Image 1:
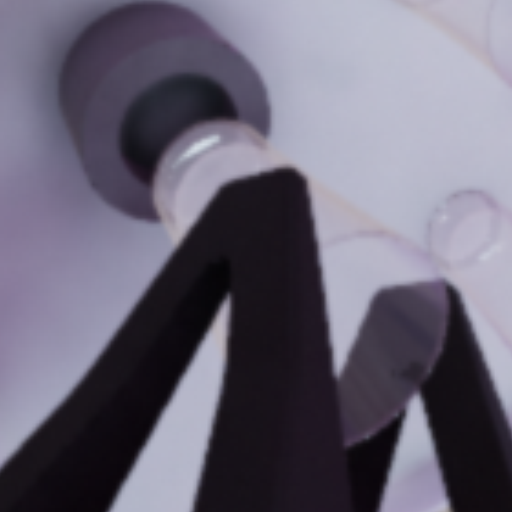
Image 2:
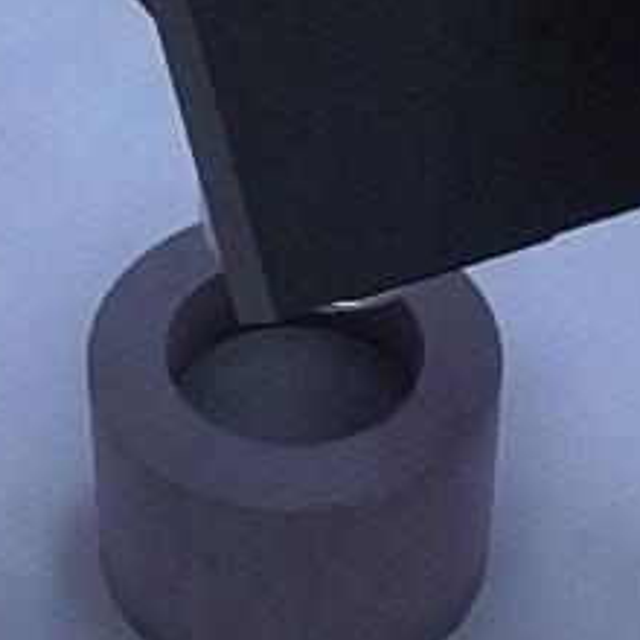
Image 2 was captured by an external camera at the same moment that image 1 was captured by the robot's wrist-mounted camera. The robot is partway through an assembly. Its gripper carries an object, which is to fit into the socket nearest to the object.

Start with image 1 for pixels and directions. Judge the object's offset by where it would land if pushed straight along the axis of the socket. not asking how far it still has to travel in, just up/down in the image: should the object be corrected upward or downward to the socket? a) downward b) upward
b
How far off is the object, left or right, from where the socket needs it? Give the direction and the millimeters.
2 mm right
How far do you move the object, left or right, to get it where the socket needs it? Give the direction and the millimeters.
2 mm left
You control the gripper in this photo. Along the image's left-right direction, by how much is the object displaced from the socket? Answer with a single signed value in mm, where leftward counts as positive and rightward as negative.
-2 mm
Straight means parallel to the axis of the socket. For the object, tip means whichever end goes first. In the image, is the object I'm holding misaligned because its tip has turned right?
No
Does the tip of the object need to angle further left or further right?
Further right
